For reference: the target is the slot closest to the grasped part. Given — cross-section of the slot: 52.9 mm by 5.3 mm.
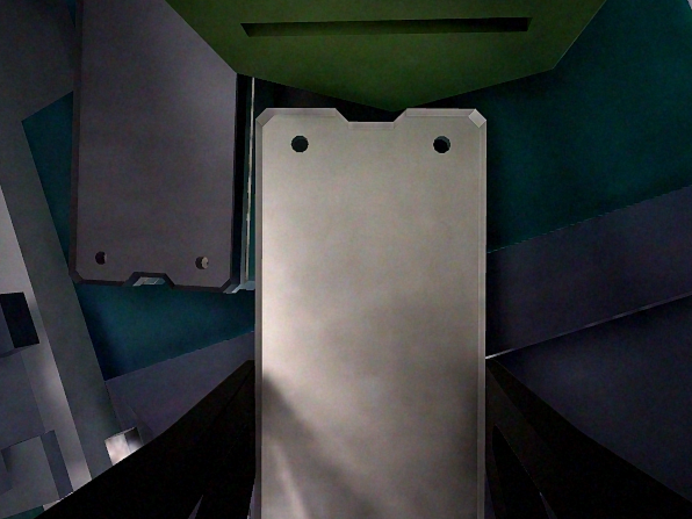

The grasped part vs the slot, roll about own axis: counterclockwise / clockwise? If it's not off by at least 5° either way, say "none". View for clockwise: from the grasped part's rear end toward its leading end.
clockwise
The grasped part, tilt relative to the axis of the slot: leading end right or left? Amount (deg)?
2° left
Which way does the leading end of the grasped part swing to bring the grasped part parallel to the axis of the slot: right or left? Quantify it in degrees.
2° right
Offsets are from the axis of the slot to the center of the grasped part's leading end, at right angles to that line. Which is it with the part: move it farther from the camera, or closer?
Move it closer to the camera, 19.6 mm.
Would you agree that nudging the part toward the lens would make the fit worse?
No
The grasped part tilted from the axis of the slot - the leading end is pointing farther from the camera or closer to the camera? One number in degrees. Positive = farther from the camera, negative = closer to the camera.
1
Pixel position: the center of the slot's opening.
(382, 27)
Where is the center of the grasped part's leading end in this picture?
(370, 110)
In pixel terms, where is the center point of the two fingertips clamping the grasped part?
(370, 379)
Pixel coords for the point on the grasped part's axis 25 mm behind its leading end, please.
(370, 220)
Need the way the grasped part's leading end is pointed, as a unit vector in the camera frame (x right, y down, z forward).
[0.00, -1.00, -0.01]
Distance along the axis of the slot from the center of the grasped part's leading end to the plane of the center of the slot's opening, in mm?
9.3 mm
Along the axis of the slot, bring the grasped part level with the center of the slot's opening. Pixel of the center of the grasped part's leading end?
(372, 69)
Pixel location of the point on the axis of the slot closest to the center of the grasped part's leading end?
(381, 78)
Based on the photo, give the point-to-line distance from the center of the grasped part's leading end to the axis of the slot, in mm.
19.7
